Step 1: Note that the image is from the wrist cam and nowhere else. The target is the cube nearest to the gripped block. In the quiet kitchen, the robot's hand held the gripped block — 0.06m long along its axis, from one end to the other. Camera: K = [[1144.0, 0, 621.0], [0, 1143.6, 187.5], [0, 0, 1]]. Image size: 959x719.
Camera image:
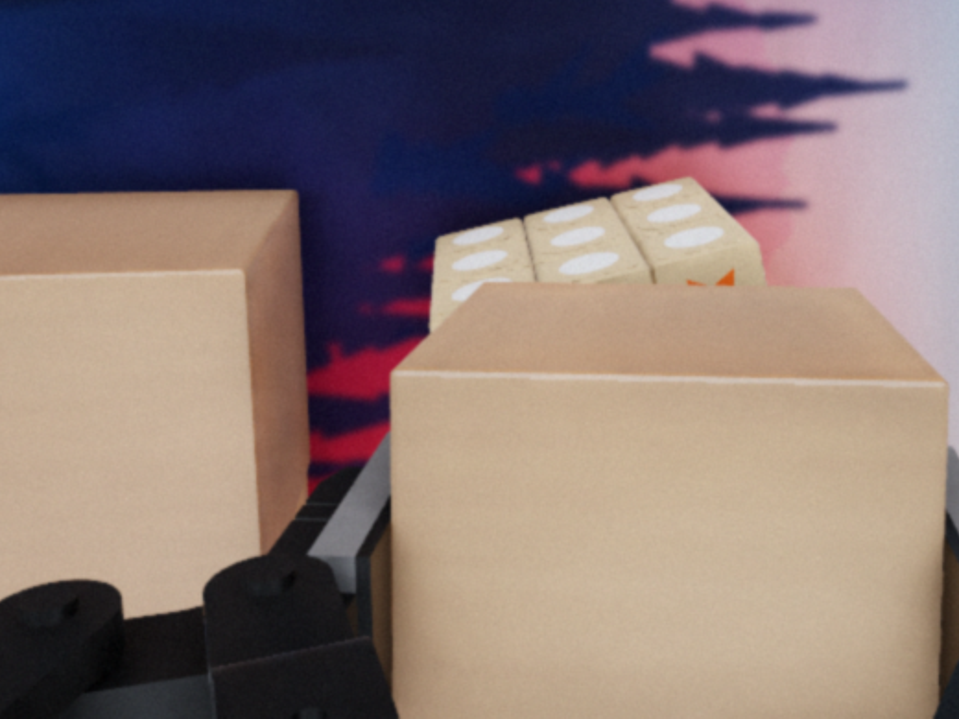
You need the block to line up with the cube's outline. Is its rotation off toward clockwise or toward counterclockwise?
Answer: It's off toward clockwise.
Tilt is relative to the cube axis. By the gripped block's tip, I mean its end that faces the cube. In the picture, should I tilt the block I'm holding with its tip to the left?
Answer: Yes
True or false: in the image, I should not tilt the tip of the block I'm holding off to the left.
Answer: False
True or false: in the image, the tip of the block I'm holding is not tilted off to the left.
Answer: True
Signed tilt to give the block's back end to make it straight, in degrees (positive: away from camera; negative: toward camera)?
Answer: +10.6°
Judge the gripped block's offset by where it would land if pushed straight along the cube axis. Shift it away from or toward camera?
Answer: Toward
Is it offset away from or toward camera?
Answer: Away
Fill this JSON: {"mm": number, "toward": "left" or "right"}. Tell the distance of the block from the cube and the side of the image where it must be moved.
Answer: {"mm": 3.6, "toward": "left"}
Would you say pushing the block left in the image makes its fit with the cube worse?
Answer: No
